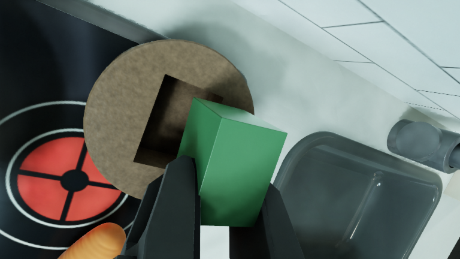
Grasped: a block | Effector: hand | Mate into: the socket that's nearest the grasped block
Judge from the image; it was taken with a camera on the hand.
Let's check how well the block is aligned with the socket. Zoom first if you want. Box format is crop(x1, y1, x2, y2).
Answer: crop(80, 10, 290, 220)
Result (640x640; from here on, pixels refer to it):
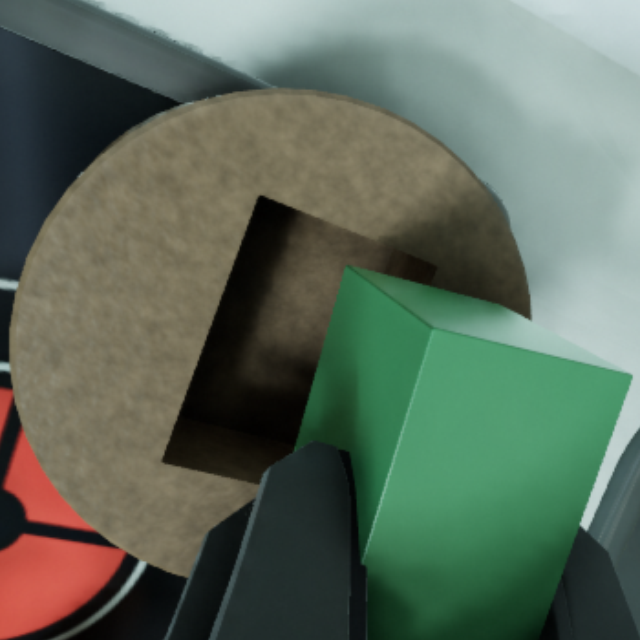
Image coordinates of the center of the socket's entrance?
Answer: x=303, y=361
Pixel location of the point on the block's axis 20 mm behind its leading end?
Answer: x=436, y=454
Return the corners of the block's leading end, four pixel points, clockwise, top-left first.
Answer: x=345, y=263, x=501, y=304, x=431, y=523, x=277, y=506
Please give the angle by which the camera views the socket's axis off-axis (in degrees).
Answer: 20
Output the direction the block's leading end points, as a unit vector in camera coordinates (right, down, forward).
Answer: [-0.37, -0.29, 0.88]
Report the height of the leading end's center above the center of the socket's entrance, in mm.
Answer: 2.0
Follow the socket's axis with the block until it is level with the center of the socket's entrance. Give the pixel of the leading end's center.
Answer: x=387, y=399
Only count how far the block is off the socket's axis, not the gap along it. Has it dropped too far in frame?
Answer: Yes
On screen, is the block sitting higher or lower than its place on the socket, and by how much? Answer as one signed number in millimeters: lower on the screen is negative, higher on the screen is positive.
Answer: -7.8 mm
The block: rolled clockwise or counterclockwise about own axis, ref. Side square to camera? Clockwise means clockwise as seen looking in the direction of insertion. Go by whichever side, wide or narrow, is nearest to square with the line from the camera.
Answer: counterclockwise
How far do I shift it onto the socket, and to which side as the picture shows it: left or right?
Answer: 12.7 mm to the left
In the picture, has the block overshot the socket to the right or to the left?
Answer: It has overshot to the right.
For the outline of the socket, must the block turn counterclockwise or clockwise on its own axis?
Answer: clockwise
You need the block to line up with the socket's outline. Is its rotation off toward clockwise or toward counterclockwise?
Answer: It's off toward counterclockwise.
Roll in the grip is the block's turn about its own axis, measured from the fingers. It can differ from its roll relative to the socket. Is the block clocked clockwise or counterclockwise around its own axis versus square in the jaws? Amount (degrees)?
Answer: 7° counterclockwise
